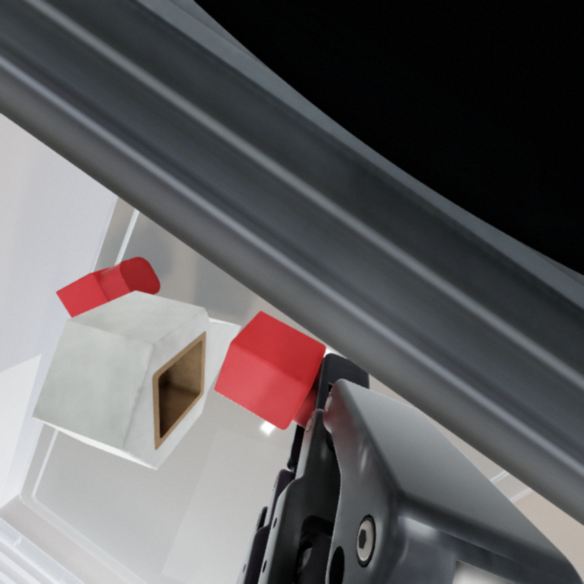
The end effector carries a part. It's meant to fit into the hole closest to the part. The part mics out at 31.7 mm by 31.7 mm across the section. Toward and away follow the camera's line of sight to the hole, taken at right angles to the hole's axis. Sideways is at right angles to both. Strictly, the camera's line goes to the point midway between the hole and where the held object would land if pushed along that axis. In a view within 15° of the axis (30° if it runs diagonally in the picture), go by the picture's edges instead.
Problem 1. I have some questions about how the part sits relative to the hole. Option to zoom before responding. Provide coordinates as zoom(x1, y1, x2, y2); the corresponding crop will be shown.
zoom(110, 190, 420, 500)
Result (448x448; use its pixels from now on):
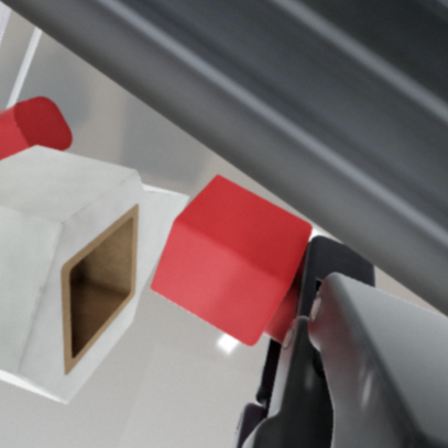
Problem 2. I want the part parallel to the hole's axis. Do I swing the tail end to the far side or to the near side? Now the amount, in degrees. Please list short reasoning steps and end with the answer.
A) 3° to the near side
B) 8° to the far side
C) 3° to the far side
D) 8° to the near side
If it were straight, the part would be seen about 71° from end-on
It's seen about 79° from end-on
Its tail end leans 79 - 71 = 8° to the far side, so its leading end points to the near side
Answer: D
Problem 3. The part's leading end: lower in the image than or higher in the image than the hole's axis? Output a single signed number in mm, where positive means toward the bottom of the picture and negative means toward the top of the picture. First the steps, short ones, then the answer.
Leading end at (184, 229), hole at (104, 283)
Gap along the axis ≈ 23.9 mm
Pushed straight in, it lands at (121, 211)
Its miss has a component of 73.5 px toward the top of the picture
Scale that way ≈ 3.03 px/mm
Offset = 73.5 / 3.03 = 24.3 mm
Answer: -24.3
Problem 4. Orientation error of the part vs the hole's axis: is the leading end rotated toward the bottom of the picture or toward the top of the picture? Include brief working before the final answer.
Leading end at (184, 229)
30 mm back along its center line: (263, 273)
If it were straight, that would be at (270, 252)
The difference has a component of 20.8 px toward the bottom of the picture
At about 3.16 px/mm, that's 20.8 / 3.16 = 6.6 mm
Its tail end leans asin(6.6 / 30) = 13° that way, so its leading end points toward the top of the picture
Answer: up
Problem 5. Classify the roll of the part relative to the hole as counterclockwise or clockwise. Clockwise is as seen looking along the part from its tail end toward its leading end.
counterclockwise
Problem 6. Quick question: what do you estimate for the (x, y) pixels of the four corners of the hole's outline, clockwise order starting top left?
(69, 270), (133, 214), (130, 293), (71, 361)
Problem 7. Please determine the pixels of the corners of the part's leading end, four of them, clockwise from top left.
(218, 172), (193, 236), (148, 290), (173, 219)
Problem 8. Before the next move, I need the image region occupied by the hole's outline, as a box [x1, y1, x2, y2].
[69, 214, 133, 361]
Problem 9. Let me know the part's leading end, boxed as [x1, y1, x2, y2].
[148, 172, 218, 290]
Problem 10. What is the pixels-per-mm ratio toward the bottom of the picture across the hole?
3.1
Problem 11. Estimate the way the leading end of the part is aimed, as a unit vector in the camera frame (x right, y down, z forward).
[-0.88, -0.46, 0.12]
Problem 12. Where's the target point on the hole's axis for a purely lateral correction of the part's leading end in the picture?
(167, 302)
